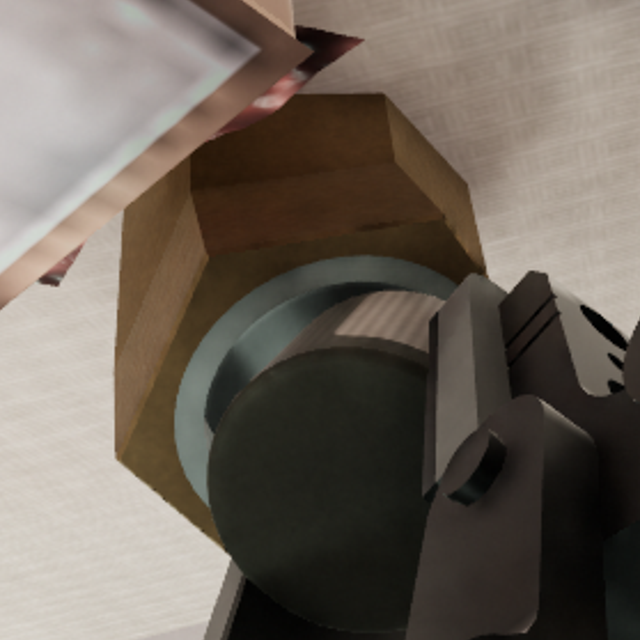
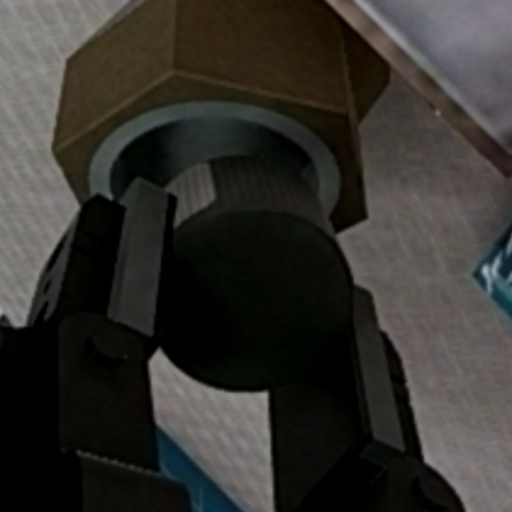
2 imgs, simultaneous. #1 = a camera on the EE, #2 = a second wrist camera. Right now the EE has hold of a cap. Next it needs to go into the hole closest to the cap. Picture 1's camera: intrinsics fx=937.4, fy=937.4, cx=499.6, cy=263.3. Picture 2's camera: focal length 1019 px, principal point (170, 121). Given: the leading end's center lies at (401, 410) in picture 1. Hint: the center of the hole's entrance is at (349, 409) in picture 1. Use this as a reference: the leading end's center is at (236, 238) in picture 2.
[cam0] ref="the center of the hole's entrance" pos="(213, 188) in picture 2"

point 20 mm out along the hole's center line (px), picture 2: (211, 288)
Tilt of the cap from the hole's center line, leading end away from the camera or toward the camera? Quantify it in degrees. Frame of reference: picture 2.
28.5 deg away
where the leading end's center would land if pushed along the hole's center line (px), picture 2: (236, 204)
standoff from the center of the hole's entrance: 7 mm
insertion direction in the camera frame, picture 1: [-0.36, -0.38, 0.85]
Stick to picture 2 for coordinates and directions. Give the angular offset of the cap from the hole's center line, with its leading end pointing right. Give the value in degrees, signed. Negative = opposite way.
-5.4
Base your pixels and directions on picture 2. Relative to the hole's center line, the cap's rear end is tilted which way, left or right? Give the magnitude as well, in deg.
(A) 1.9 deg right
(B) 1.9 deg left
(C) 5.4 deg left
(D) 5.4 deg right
D
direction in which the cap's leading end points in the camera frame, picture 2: [-0.04, -0.32, 0.95]
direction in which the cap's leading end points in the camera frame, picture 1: [0.10, -0.23, 0.97]
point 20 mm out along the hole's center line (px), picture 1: (390, 502)
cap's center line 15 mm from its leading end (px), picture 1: (373, 464)
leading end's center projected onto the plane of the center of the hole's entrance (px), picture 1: (386, 381)
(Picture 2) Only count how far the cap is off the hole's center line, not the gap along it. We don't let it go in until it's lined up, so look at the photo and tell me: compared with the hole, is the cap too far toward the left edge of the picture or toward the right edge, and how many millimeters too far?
Toward the right edge, 4 mm
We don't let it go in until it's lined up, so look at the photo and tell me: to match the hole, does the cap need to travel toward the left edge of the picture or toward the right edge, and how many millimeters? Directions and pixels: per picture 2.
Toward the left edge, 4 mm
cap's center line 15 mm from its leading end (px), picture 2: (246, 280)
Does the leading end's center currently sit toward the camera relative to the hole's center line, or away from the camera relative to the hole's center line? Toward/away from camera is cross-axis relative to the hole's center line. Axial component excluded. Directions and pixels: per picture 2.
away
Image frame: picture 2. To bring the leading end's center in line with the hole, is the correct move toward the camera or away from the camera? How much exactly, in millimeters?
4 mm toward
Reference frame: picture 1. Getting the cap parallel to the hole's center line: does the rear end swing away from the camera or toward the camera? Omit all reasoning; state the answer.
away
